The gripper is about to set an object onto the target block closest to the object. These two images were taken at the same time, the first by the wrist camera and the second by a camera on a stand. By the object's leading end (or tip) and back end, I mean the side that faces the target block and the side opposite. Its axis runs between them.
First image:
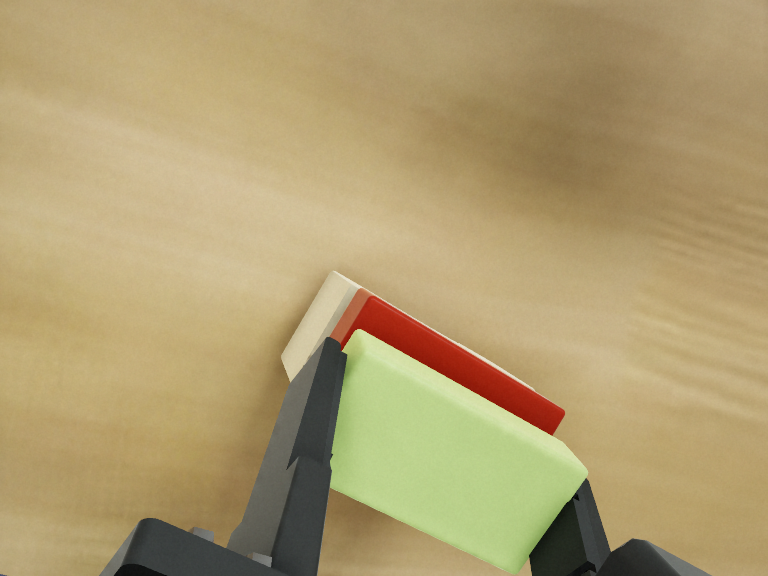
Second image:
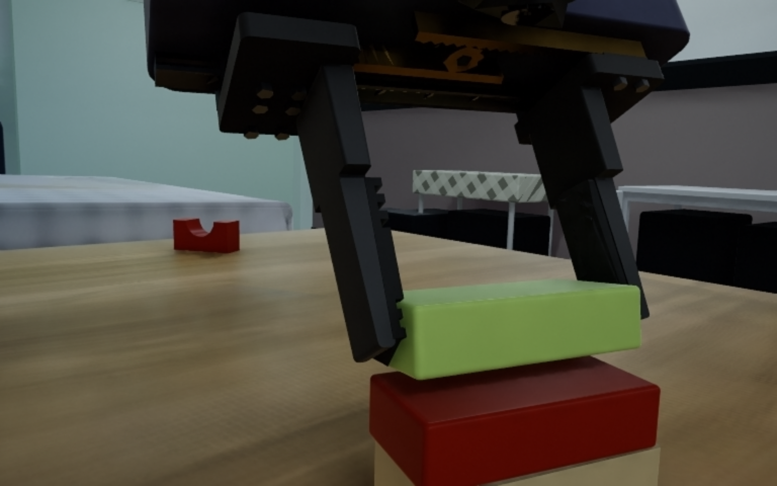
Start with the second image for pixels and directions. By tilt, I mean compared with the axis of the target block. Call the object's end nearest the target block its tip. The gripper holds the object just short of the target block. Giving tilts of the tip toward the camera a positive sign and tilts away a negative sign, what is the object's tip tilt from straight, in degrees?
+6.1°
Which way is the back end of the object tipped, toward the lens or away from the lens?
Away from the lens
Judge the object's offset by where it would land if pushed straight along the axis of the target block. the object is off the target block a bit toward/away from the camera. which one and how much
away, 6 mm
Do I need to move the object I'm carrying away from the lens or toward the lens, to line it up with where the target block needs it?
I need to move it toward the lens.
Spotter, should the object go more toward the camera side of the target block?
Yes
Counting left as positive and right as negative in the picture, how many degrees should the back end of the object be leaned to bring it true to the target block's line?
-4.5°
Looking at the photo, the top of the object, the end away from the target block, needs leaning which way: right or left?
right
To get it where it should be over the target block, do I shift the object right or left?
right
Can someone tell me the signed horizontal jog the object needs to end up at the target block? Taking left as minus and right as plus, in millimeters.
+3 mm
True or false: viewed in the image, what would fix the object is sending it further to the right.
True
